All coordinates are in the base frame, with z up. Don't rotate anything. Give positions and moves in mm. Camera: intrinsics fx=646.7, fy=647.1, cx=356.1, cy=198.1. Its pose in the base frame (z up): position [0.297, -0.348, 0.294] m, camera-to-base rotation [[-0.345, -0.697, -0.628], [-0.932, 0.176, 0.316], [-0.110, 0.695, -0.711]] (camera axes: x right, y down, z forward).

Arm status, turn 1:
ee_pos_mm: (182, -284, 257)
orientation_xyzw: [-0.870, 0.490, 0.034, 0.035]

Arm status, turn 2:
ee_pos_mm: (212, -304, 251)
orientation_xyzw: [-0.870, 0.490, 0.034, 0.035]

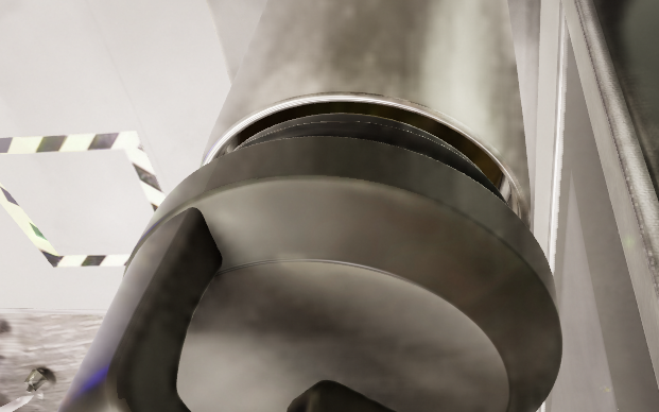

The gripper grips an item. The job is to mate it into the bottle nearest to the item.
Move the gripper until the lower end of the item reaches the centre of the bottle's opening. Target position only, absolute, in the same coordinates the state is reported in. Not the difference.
(207, -302, 244)

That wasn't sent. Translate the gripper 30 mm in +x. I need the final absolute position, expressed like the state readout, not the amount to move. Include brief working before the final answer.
Now at (212, -304, 251)
Move by (30, 0, 0)
x: 212 + 30 = 242
y: -304 + 0 = -304
z: 251 + 0 = 251
So: (242, -304, 251)
